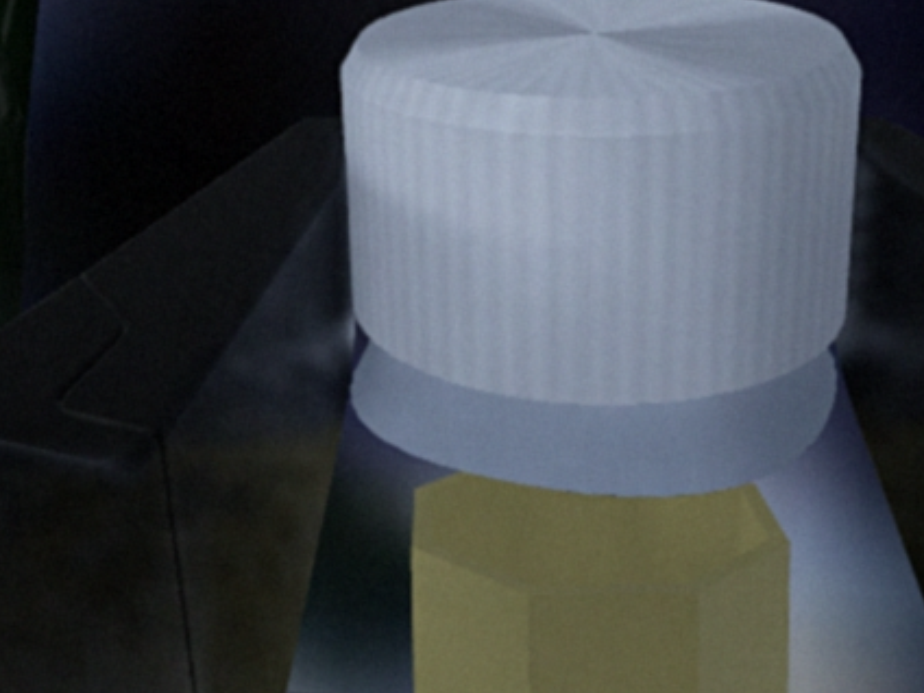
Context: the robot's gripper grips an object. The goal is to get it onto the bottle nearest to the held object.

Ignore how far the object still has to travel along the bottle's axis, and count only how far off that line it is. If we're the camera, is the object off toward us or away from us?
toward us
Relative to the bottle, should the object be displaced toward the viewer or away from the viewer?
Away from the viewer
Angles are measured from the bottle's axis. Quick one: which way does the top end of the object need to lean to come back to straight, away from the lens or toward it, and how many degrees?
Away from the lens, 10.3°
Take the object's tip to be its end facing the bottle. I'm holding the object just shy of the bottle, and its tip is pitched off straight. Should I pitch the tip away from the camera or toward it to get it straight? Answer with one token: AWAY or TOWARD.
TOWARD
